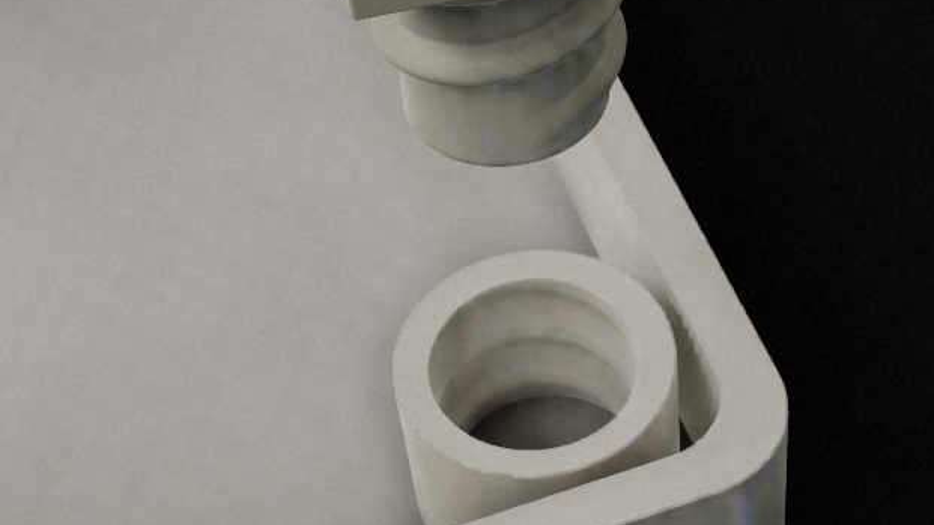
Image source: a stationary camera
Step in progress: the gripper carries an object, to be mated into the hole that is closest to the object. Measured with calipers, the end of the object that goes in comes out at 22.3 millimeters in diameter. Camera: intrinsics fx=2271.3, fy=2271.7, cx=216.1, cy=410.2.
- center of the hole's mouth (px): (532,362)
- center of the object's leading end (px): (506,102)
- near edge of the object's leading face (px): (515,172)
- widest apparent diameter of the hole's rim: 210 px
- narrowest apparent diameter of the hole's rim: 168 px
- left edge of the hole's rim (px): (427,374)
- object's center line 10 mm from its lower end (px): (500,23)
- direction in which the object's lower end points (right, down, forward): [0.16, 0.65, 0.74]
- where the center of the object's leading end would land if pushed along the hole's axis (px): (539,381)
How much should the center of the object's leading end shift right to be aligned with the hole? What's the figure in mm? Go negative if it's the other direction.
-0.5
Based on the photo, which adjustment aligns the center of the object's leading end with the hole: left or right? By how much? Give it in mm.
0.5 mm left
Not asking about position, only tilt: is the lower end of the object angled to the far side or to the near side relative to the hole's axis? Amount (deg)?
6 degrees to the near side
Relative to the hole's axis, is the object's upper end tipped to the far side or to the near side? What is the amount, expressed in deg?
6 degrees to the far side
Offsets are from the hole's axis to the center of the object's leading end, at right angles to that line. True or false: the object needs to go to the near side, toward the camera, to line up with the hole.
False
